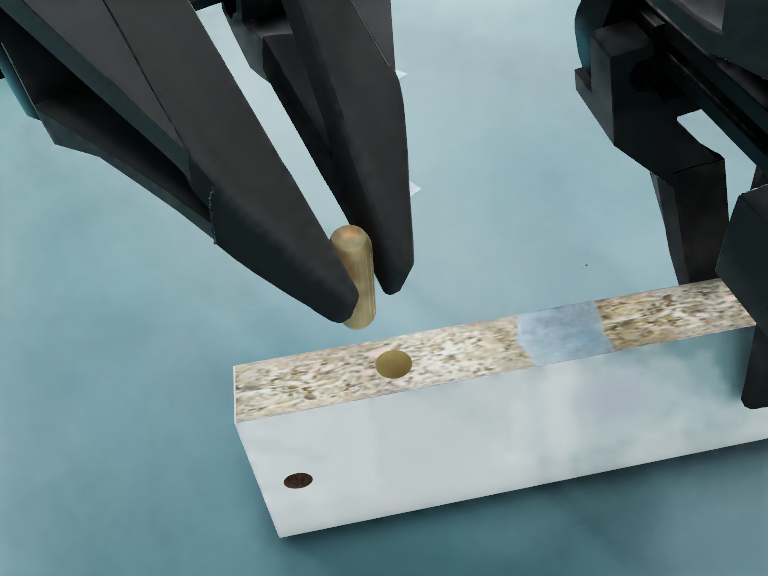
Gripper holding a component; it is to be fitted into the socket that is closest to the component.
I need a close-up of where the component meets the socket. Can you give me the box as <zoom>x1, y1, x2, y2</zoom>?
<zoom>250, 170, 510, 430</zoom>
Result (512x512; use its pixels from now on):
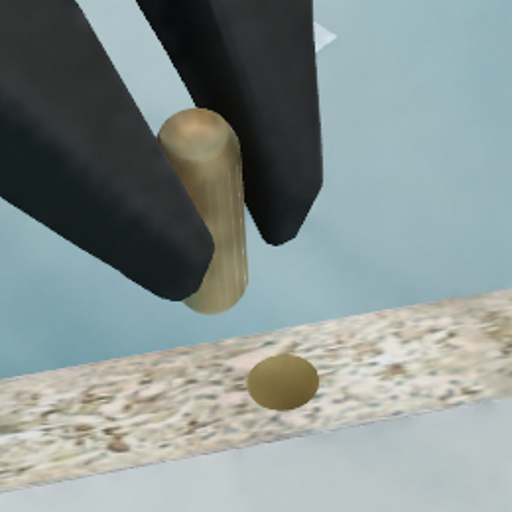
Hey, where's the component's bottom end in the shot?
(211, 291)
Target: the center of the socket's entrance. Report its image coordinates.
(283, 382)
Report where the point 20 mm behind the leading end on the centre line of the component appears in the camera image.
(198, 168)
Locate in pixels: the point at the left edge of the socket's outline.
(246, 385)
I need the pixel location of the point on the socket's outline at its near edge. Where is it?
(286, 411)
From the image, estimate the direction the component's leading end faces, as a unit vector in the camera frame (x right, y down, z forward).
[0.03, 0.59, 0.81]
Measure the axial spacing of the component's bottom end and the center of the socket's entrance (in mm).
16.1 mm
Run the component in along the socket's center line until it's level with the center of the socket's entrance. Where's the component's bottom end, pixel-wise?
(223, 390)
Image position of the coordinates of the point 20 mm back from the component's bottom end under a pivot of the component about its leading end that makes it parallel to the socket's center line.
(194, 141)
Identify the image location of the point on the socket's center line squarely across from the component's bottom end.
(276, 282)
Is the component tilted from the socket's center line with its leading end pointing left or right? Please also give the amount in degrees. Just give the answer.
Left, 1°
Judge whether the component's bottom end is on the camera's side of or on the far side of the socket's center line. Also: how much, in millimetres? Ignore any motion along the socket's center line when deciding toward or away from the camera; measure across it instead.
Camera's side, 0.3 mm
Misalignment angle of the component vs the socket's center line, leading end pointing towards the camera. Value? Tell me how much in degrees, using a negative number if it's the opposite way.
-10
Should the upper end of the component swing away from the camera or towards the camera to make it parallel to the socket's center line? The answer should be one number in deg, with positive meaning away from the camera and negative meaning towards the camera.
10
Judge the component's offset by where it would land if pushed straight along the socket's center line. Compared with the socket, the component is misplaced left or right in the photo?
Left
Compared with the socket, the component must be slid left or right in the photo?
Right
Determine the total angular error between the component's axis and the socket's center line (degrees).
10°
